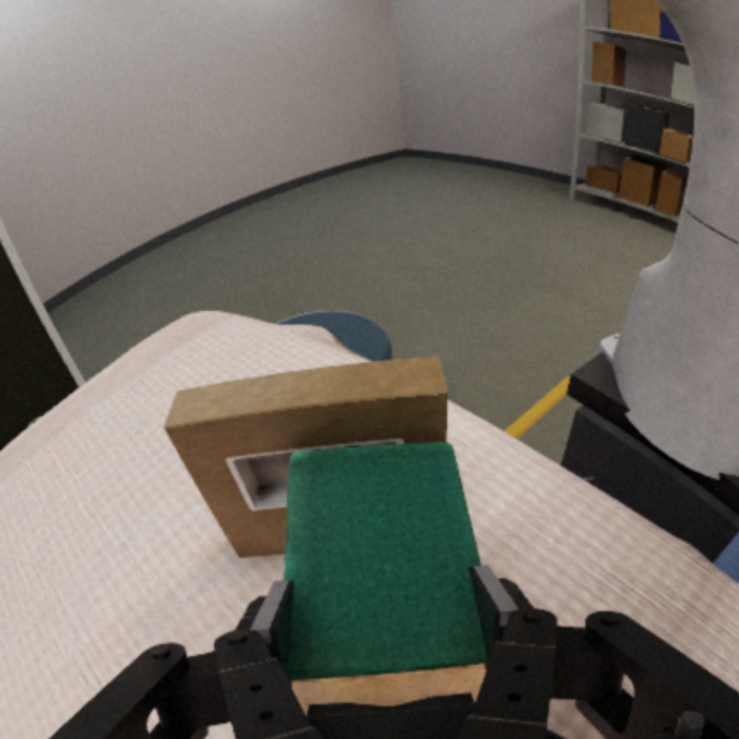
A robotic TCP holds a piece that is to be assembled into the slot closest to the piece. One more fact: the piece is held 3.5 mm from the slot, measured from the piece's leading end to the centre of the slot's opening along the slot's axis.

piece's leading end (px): (372, 471)
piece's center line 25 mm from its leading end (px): (376, 513)
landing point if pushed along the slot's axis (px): (372, 465)
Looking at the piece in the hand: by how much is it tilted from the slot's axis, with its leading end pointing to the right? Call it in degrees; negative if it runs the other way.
-0.5
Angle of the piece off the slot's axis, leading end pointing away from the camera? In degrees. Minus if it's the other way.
6.9
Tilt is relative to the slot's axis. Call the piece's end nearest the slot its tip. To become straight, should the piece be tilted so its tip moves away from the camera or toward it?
It should be tilted so its tip moves toward the camera.
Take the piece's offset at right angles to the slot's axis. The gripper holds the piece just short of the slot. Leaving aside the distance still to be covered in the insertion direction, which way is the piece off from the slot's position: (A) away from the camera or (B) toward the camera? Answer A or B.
B
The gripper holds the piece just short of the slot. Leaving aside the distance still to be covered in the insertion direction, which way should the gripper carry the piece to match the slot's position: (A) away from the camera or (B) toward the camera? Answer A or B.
A
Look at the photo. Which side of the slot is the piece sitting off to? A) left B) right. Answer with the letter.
B
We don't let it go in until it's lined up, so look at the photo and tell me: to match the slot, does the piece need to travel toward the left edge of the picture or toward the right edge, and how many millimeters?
Toward the left edge, 23 mm
